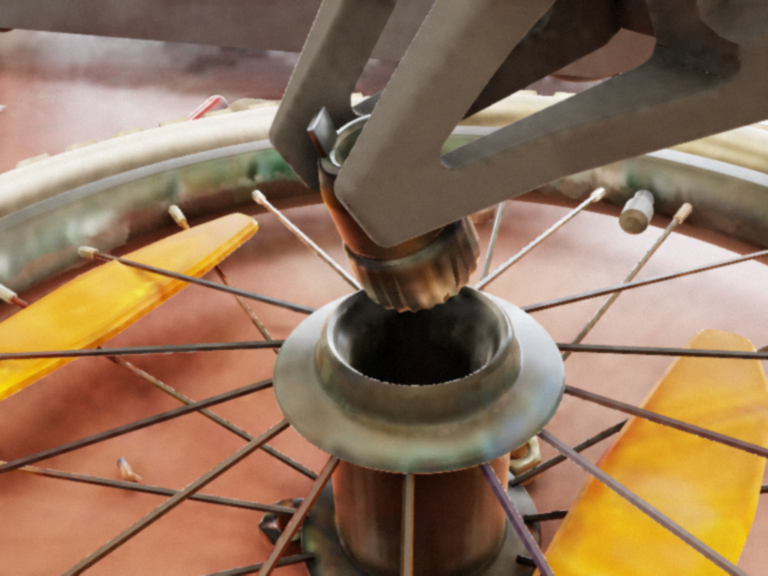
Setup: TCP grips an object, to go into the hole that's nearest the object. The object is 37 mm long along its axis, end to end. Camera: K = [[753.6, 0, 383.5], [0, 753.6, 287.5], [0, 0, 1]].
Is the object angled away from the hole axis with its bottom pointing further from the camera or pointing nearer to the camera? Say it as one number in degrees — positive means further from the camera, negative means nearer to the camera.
+13
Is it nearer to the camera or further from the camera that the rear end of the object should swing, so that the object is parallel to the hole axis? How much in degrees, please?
13° further
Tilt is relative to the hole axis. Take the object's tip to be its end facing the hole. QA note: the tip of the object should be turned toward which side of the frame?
Left
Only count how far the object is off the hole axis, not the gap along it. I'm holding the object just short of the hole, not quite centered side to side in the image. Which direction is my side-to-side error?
Rightward.
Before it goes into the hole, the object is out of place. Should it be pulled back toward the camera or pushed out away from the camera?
Pulled back
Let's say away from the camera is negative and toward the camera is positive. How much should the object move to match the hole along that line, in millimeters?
+1 mm
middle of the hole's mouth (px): (416, 326)
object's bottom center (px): (423, 269)
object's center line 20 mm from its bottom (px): (388, 192)
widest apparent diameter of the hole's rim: 172 px
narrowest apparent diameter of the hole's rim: 103 px
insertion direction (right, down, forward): [0.04, 0.83, 0.55]
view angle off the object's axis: 47°
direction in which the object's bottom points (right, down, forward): [0.34, 0.65, 0.68]
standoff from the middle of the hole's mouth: 13 mm
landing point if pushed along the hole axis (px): (424, 323)
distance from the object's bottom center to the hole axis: 2 mm
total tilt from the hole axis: 22°
